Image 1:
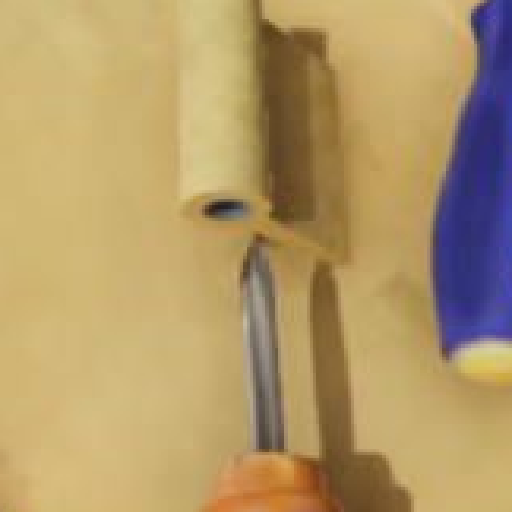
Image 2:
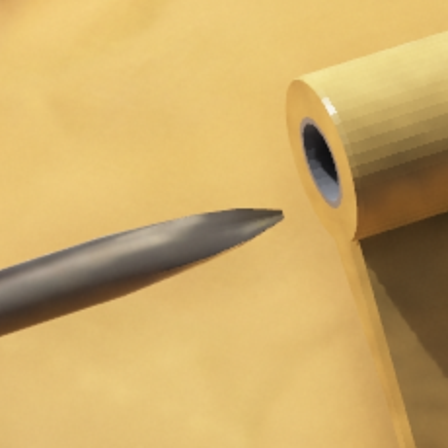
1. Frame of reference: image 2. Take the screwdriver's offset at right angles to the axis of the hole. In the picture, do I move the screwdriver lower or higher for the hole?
Move it higher in the picture.
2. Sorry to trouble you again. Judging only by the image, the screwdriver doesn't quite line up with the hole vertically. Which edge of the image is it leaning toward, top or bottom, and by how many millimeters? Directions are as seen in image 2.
Bottom, 3 mm
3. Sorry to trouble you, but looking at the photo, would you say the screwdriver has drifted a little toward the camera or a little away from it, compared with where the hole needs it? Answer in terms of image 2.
toward
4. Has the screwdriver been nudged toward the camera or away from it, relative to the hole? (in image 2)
Toward it
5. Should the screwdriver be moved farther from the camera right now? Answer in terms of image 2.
Yes
